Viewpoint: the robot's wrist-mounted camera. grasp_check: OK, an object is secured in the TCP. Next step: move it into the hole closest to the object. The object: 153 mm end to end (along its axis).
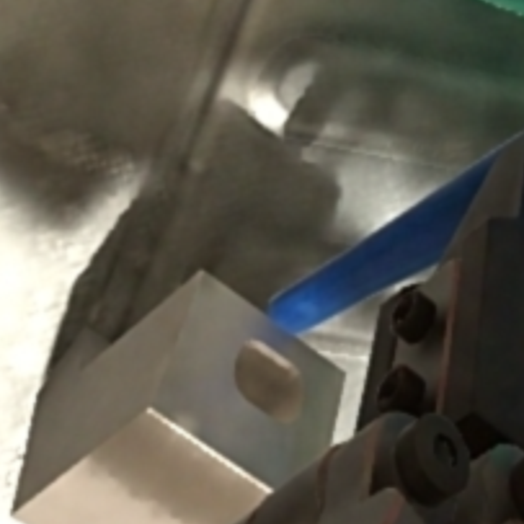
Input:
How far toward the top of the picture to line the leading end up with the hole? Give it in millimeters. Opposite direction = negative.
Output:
-7.6

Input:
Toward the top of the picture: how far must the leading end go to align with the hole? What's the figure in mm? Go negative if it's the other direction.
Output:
-7.6

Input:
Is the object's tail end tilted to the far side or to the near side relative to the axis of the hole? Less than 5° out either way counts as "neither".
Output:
near side

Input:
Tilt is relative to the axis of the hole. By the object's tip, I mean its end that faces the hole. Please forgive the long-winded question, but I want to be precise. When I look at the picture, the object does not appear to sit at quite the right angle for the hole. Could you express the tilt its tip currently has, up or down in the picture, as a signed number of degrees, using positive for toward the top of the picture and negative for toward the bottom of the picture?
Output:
+5°

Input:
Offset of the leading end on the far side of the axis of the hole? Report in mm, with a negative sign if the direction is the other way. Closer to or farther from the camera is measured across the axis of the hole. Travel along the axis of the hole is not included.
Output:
+10.1

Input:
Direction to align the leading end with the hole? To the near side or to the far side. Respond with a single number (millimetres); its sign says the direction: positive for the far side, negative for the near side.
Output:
-10.1
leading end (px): (282, 317)
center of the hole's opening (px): (269, 381)
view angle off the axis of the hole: 44°

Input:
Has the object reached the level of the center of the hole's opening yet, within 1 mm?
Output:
yes
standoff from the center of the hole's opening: 0.6 mm
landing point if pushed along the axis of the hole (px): (280, 319)
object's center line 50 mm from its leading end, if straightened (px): (458, 181)
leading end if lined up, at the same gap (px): (271, 379)
